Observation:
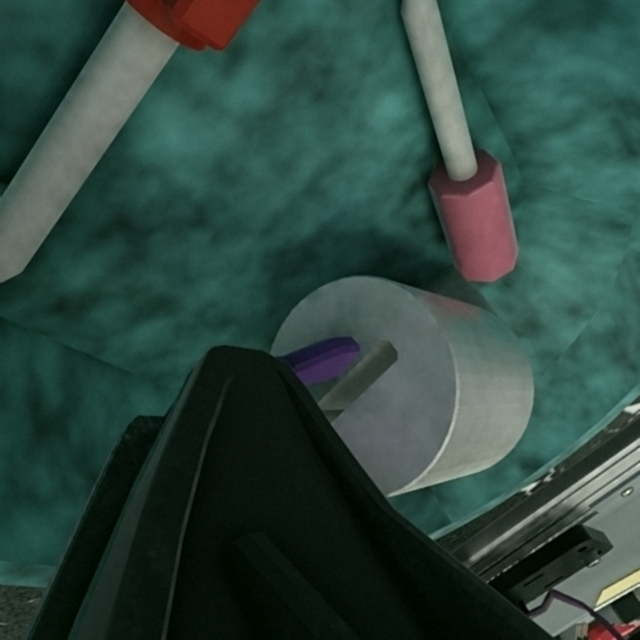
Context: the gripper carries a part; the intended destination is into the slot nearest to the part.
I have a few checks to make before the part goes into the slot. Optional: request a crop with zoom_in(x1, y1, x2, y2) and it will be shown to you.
zoom_in(230, 290, 420, 480)
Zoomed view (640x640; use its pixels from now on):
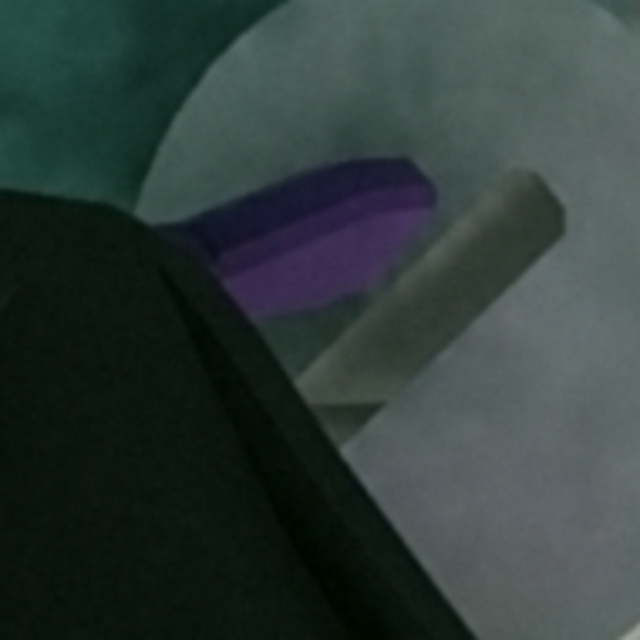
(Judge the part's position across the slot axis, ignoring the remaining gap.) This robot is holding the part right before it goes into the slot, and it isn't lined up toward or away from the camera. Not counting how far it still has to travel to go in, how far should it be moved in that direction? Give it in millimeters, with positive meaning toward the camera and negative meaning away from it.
+4.1 mm
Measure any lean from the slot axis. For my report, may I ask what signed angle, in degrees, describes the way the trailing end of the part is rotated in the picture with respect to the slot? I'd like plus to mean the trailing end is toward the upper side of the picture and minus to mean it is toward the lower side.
-6°
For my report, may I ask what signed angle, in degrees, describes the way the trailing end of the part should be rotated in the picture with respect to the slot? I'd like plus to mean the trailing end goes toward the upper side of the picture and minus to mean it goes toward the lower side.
+6°
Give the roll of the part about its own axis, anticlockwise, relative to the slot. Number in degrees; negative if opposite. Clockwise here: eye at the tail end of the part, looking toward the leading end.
5
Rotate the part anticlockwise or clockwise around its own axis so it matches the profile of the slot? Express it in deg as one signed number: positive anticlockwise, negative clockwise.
-5
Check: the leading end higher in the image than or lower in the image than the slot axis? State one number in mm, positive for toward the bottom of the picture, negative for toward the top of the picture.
-0.5
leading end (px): (317, 313)
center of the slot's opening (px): (411, 324)
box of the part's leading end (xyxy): [199, 156, 443, 461]
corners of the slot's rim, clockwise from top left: (258, 416), (525, 156), (576, 223), (303, 484)
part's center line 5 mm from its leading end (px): (266, 321)
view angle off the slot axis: 31 degrees
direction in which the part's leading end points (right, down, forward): [0.55, -0.01, 0.83]
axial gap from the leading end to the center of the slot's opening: 3.4 mm
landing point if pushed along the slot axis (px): (349, 313)
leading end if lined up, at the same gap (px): (379, 323)
